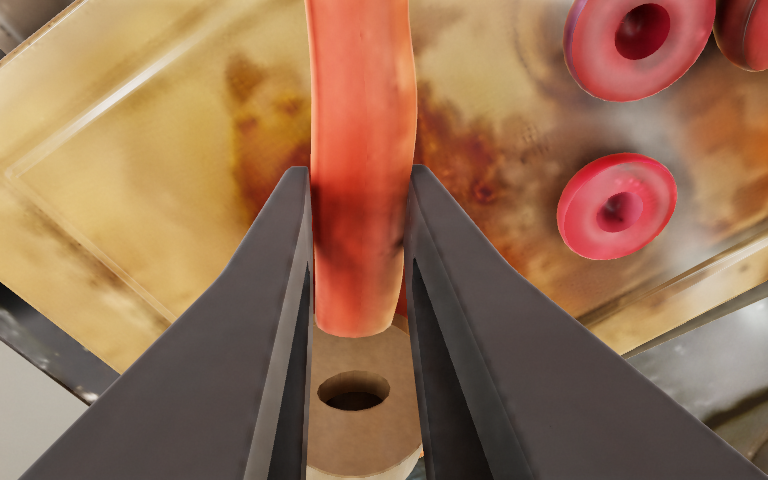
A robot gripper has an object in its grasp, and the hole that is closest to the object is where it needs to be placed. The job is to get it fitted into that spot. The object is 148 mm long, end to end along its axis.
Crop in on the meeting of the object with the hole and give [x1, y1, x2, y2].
[90, 20, 550, 480]
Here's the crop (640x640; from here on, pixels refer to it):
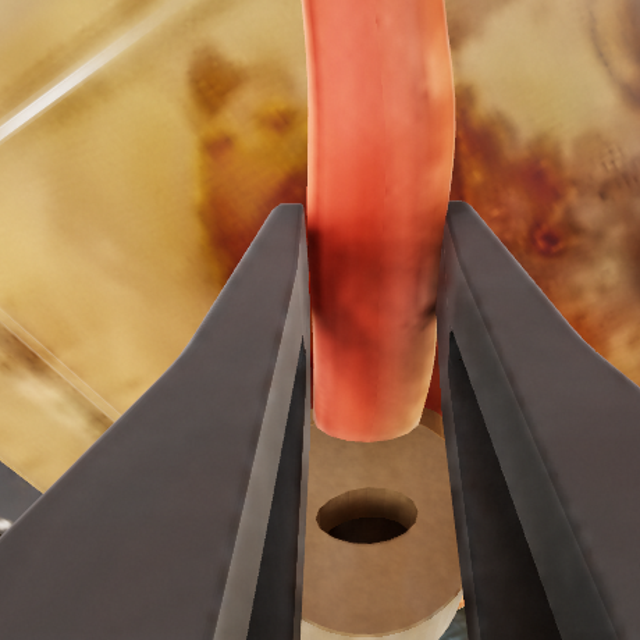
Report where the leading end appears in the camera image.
[371, 422]
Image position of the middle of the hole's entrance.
[367, 515]
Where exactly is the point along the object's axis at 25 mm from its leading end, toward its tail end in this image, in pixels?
[374, 323]
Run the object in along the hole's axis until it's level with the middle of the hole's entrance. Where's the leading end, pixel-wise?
[368, 486]
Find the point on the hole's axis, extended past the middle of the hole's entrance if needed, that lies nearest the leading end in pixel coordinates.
[369, 454]
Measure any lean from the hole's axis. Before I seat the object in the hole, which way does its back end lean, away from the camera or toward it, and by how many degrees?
Away from the camera, by 4.4 degrees.
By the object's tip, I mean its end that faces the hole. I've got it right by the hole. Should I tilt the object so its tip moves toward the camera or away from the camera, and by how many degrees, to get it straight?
Tip away from the camera, 4.4°
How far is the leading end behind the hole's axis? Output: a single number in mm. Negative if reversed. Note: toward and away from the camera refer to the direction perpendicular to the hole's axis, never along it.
+5
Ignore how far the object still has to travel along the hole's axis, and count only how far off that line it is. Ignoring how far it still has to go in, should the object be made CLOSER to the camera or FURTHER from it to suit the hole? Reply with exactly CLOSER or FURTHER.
CLOSER
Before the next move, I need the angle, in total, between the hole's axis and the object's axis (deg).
4.4
